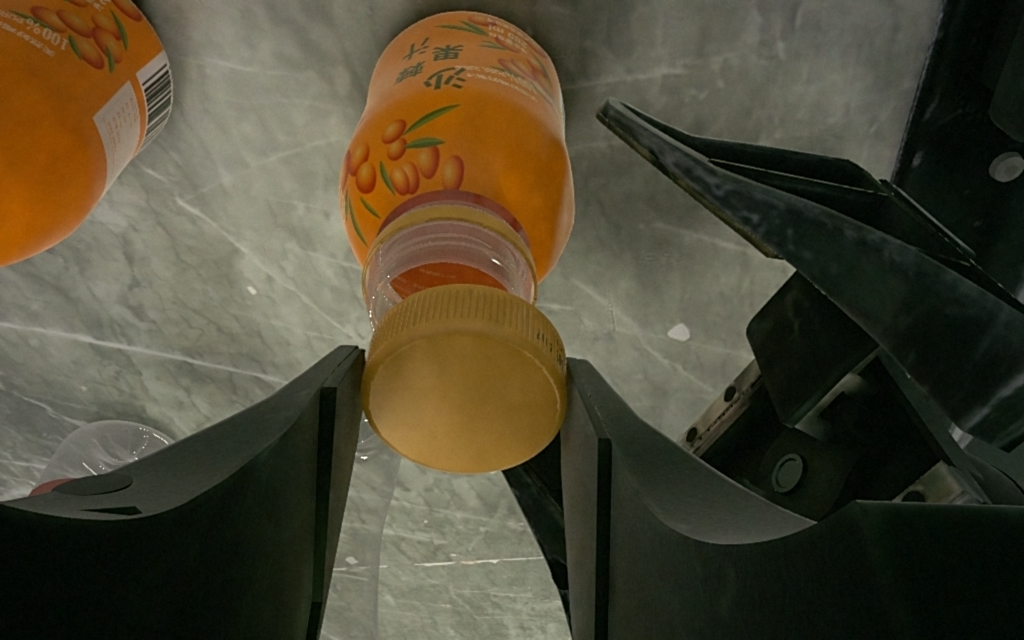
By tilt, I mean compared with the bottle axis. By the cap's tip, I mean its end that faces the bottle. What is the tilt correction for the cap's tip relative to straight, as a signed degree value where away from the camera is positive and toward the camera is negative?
-2°

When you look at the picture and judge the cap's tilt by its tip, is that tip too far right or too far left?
The tip is too far right.

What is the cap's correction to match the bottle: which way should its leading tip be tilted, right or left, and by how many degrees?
Left, 2 degrees

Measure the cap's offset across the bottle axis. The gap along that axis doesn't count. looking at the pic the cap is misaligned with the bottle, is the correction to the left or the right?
to the left
